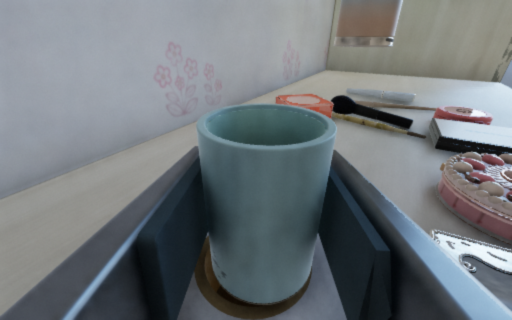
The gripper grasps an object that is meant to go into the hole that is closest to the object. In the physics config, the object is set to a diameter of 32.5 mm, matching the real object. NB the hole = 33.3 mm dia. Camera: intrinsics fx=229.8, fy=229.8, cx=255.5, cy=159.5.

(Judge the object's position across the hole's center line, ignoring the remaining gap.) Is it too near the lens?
Yes

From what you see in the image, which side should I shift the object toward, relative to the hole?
The left

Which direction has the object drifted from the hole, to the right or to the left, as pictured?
It has drifted to the right.

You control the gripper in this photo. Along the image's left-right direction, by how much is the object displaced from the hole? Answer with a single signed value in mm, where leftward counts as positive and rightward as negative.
-2.8 mm
